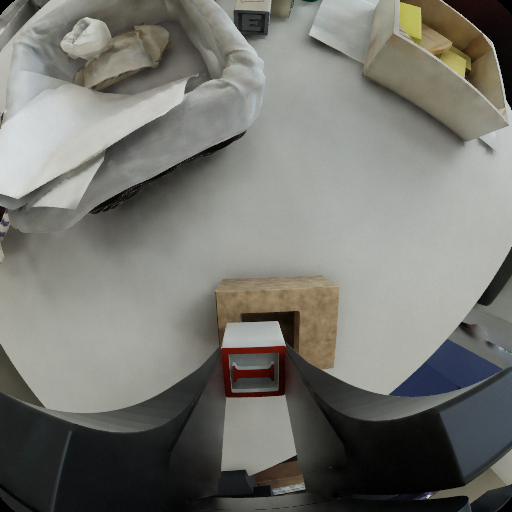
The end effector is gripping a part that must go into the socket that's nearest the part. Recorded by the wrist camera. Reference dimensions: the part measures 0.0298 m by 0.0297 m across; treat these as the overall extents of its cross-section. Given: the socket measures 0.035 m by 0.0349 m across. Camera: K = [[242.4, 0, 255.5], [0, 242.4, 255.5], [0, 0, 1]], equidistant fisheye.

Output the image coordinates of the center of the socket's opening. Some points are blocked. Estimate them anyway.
[270, 339]
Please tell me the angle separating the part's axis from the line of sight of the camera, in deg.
27 degrees
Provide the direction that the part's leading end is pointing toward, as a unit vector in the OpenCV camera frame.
[-0.03, -0.11, 0.99]
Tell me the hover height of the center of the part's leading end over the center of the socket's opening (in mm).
3.0 mm
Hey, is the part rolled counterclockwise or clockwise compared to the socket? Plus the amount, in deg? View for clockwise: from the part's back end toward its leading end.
0 degrees
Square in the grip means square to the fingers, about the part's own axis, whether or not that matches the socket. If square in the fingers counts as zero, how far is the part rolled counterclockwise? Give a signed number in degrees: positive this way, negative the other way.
-1
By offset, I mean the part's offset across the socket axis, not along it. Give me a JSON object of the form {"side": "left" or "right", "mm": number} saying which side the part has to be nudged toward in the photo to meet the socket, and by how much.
{"side": "right", "mm": 10.3}
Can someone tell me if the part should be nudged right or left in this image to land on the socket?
It should be nudged right.
